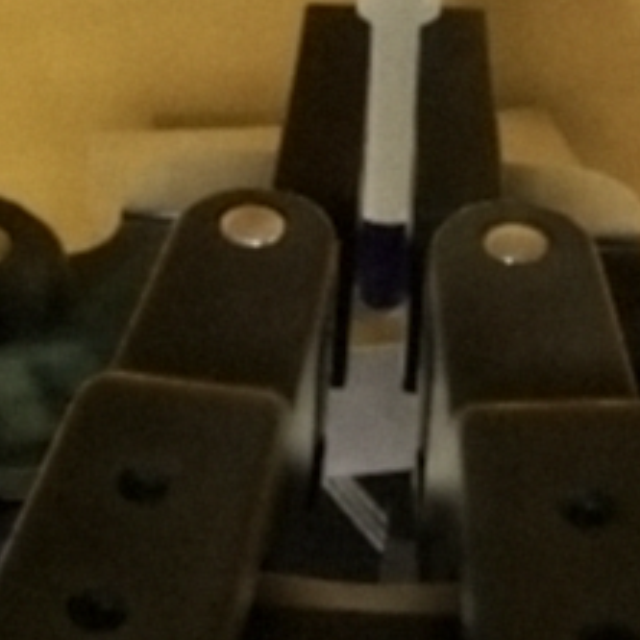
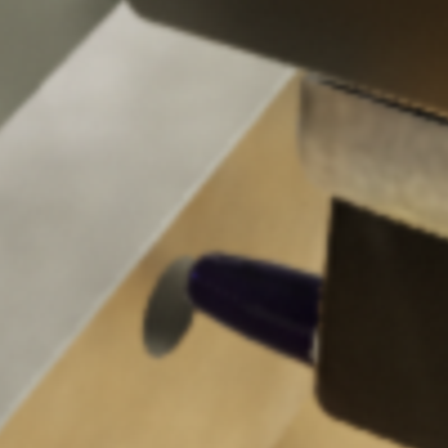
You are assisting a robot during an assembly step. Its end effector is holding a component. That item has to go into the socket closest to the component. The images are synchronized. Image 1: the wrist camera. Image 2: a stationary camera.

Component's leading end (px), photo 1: x=381, y=303
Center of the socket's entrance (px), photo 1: x=366, y=293
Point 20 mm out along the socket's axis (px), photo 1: x=376, y=160
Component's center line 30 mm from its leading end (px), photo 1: x=396, y=85
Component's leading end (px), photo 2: x=194, y=276
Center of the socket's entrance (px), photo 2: x=172, y=307
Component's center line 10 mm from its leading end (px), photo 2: x=286, y=310
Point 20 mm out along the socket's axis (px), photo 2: x=349, y=376
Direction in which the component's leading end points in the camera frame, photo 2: [-0.88, -0.37, 0.28]
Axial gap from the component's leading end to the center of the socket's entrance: 4 mm
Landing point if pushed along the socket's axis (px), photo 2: x=161, y=264
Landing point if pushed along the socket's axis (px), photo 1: x=379, y=326

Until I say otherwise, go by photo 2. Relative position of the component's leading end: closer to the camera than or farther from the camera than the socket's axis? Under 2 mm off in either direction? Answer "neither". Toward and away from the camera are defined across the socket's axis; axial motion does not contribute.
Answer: Closer

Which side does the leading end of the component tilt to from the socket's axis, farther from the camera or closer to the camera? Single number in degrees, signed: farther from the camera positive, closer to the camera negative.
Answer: 0
